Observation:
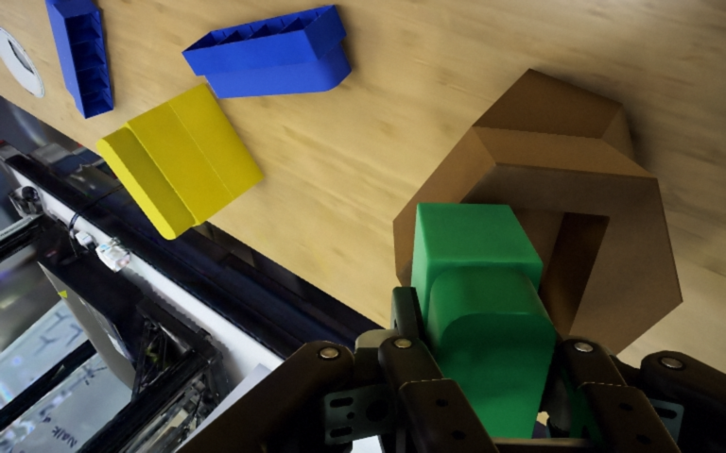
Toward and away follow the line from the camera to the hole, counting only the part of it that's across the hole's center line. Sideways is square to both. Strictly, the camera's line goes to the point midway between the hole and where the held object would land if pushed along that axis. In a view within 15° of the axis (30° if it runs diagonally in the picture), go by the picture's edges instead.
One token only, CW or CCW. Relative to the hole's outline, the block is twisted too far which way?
CCW
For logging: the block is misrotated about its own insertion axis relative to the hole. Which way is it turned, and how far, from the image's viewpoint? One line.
counterclockwise 4 degrees
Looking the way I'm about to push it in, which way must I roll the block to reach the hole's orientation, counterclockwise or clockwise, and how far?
Clockwise, 4°.
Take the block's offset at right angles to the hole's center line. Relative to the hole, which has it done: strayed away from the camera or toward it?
toward
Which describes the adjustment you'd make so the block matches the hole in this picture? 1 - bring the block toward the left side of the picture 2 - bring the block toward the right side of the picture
2
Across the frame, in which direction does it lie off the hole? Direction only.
left
